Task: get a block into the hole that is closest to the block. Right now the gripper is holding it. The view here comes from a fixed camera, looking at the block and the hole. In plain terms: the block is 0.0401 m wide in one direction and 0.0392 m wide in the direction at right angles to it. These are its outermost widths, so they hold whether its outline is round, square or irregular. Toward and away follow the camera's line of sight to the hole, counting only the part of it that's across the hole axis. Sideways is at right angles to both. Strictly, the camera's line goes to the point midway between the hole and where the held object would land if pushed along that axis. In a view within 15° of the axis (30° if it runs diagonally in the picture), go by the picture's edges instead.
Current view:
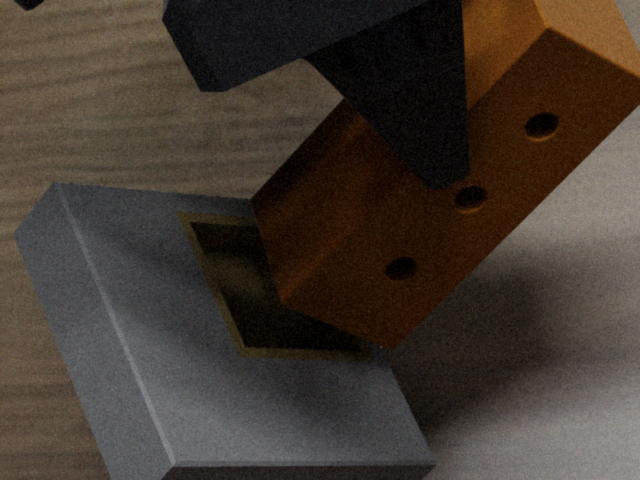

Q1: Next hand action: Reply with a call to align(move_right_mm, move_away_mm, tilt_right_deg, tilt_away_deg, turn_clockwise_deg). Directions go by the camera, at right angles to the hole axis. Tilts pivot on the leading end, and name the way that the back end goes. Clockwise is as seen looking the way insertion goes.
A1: align(-6.8, -6.8, -2, -8, -15)
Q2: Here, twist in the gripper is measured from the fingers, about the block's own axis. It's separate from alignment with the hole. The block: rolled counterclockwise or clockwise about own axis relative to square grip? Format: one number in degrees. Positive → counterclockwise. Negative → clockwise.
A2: 19
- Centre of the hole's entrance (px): [275, 286]
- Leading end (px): [320, 275]
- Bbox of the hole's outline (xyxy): [189, 221, 360, 351]
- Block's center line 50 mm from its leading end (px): [440, 150]
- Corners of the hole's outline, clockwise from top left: [189, 221], [303, 230], [360, 351], [245, 347]
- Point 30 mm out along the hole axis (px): [338, 217]
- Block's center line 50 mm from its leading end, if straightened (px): [428, 156]
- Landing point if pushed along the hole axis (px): [304, 292]
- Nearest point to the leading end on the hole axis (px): [291, 269]
